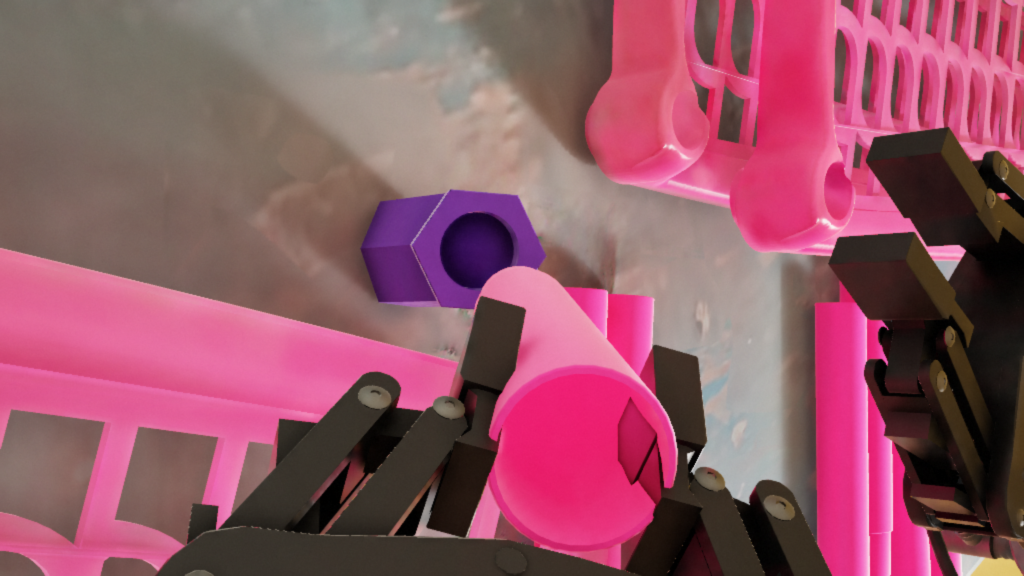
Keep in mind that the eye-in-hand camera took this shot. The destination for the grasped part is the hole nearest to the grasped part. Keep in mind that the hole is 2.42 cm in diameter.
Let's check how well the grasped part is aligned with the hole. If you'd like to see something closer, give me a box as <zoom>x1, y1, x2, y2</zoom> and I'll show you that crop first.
<zoom>330, 80, 610, 360</zoom>
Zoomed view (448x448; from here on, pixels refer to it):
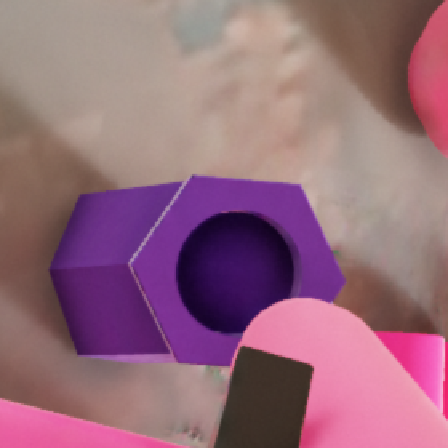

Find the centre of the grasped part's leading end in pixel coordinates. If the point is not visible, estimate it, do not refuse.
x=301, y=362

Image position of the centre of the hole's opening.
x=239, y=273

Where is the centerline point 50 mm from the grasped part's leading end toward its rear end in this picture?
x=319, y=404

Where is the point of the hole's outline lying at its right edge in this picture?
x=302, y=273

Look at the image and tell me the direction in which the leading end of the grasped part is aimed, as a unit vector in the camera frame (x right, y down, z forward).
[-0.04, -0.11, 0.99]

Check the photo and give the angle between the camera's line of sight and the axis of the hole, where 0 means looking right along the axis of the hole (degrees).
5 degrees

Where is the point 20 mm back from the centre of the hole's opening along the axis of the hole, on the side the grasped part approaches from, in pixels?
x=248, y=275

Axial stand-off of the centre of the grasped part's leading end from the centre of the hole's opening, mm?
Unclear from nearly end-on: roughly 19 to 55 mm. A look from the side would settle it.

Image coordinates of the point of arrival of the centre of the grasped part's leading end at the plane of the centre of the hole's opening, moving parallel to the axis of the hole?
x=283, y=352

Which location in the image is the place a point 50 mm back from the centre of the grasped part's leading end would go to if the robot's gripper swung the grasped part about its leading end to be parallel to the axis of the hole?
x=340, y=383

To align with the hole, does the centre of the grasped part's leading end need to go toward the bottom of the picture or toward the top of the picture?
up

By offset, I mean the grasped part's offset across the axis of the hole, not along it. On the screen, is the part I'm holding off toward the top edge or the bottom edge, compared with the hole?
bottom

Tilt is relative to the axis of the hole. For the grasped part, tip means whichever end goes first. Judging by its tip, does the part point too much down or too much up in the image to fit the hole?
up

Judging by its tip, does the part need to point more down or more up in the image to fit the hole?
down

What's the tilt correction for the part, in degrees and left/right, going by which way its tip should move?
4° left

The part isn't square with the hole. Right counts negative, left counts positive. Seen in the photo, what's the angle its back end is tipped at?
4°
